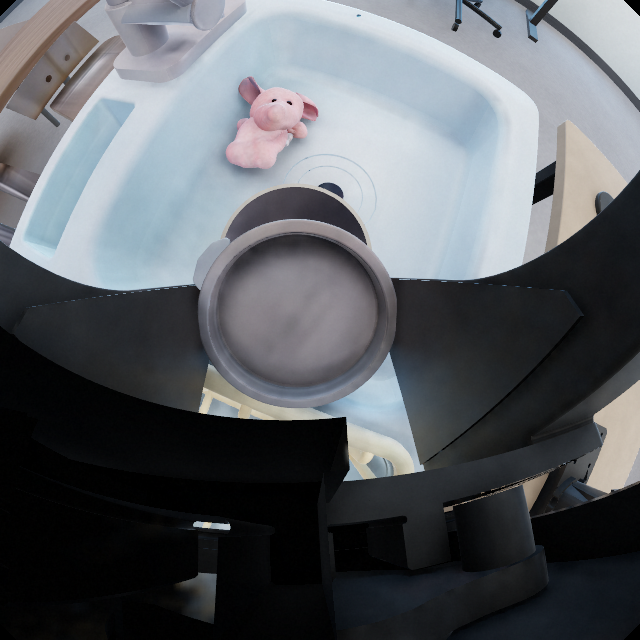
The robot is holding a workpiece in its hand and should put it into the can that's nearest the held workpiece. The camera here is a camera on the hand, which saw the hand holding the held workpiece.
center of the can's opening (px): (295, 253)
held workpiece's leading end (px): (297, 316)
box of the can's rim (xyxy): [223, 187, 367, 327]
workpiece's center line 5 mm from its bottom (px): (297, 321)
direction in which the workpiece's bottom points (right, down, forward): [-0.08, -0.34, 0.94]
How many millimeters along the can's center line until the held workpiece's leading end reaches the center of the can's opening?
Hard to tell from nearly end-on: probably 6 to 19 mm. A look from the side would settle it.
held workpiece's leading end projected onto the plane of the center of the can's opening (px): (297, 317)
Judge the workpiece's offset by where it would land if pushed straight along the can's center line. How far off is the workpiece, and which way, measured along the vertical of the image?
25.2 mm toward the bottom
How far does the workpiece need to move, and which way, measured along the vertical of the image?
25.2 mm toward the top
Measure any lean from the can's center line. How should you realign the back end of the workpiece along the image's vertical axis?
Tilt it up
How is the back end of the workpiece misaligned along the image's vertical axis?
Tilted down
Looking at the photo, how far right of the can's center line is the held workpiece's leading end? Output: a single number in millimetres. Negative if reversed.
1.0
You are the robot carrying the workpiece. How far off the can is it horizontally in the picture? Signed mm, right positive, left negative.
+1.0 mm
